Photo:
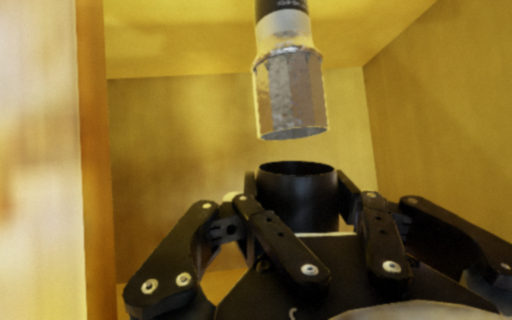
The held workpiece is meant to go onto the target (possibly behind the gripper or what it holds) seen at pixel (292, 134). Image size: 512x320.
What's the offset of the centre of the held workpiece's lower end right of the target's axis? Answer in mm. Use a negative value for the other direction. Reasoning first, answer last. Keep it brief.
Leading end at (295, 166), target at (292, 134)
Gap along the axis ≈ 23.2 mm
Pushed straight on, it lands at (291, 132)
Its miss has a component of 0.7 px left
Scale that way ≈ 1.47 px/mm
Offset = 0.7 / 1.47 = 0.5 mm
Answer: -0.5

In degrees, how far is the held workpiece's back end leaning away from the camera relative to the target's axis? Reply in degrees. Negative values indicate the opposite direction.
+13

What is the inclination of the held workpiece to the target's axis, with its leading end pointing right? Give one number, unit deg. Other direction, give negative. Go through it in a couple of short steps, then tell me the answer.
Leading end at (295, 166)
30 mm back along its center line: (294, 209)
If it were straight, that would be at (300, 212)
The difference has a component of 5.2 px left
At about 1.52 px/mm, that's 5.2 / 1.52 = 3.4 mm
Its back end leans asin(3.4 / 30) = 7° that way, so its leading end points right
Answer: +7
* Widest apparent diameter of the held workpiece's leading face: 80 px
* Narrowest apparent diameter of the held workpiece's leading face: 16 px
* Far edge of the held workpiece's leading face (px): (295, 160)
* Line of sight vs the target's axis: 81°
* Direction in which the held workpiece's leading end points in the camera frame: [-0.01, -0.98, -0.17]
